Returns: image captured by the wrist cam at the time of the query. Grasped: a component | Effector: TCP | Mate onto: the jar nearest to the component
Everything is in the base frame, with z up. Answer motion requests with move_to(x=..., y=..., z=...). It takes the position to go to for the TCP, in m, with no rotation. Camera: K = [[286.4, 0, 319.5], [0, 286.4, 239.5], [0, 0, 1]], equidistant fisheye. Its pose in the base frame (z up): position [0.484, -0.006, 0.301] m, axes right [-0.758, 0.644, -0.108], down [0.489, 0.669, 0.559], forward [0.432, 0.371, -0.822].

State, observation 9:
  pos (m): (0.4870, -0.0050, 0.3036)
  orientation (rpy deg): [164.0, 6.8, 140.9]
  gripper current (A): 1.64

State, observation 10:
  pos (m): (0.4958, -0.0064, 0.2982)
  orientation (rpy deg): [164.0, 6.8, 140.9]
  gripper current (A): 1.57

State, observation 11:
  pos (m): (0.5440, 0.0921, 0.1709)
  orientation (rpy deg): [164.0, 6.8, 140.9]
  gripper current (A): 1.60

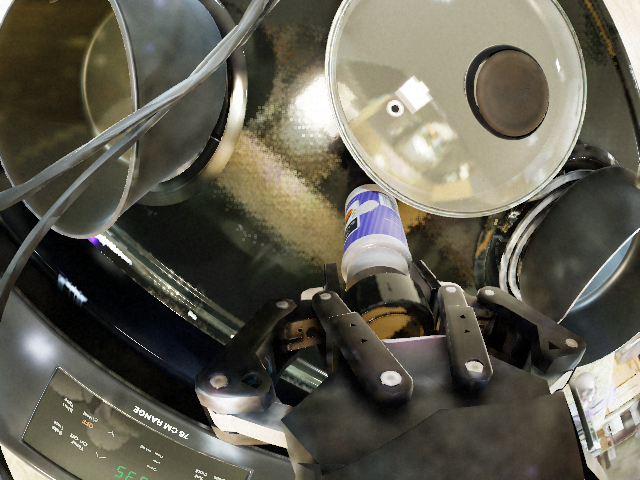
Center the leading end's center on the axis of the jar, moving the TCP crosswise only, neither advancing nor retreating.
move_to(x=0.5484, y=0.0973, z=0.1709)

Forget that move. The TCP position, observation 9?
(0.4870, -0.0050, 0.3036)

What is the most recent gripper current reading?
1.60 A

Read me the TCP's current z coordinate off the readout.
0.1709 m
